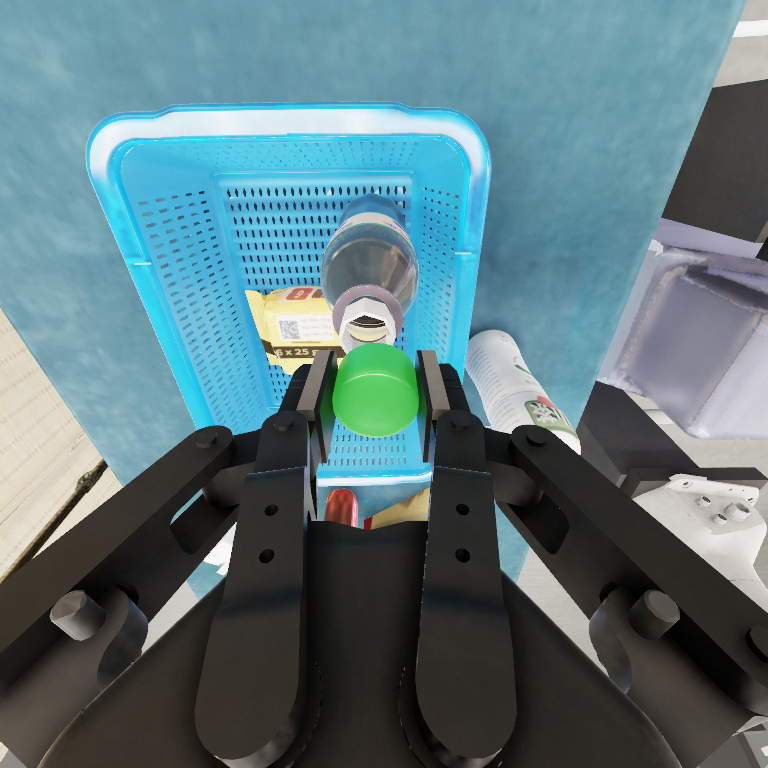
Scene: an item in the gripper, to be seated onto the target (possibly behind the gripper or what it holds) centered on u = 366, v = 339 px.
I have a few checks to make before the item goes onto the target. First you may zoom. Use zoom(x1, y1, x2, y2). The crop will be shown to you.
zoom(290, 290, 450, 450)
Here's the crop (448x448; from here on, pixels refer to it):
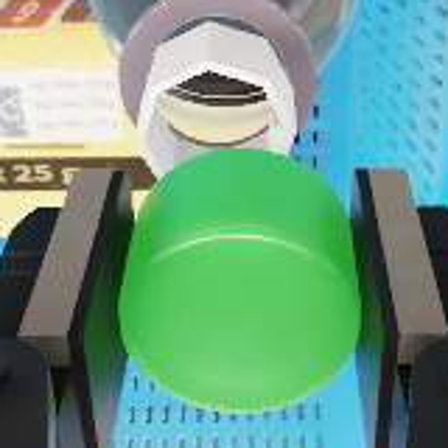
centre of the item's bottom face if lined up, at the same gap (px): (210, 212)
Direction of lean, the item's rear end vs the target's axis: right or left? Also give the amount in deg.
1 degree left
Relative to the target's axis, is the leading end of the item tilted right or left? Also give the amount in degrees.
1 degree right
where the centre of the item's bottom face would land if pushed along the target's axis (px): (243, 167)
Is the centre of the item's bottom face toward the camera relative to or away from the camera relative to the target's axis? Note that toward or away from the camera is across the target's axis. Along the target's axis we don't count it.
away
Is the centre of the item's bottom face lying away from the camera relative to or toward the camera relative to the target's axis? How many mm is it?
5 mm away
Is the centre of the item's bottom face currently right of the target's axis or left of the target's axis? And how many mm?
5 mm right
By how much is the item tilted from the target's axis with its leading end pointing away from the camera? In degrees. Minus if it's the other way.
0
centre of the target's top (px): (215, 137)
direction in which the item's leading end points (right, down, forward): [0.01, -0.57, 0.82]
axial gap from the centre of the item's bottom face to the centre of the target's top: 22 mm
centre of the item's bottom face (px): (242, 244)
